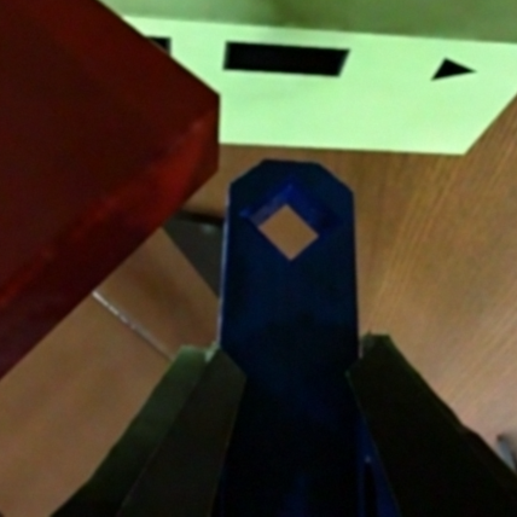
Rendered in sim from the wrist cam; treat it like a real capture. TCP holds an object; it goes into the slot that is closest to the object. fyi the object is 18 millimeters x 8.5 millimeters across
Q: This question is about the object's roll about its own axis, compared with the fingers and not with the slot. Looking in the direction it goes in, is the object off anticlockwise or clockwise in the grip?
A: clockwise
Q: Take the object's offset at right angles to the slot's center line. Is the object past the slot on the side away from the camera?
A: No
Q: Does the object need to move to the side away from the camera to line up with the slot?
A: Yes
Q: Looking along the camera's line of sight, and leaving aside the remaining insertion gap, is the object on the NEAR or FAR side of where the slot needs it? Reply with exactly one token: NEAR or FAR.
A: NEAR
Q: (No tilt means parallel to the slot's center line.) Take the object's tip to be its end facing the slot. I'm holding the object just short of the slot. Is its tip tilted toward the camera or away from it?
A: Away from the camera.
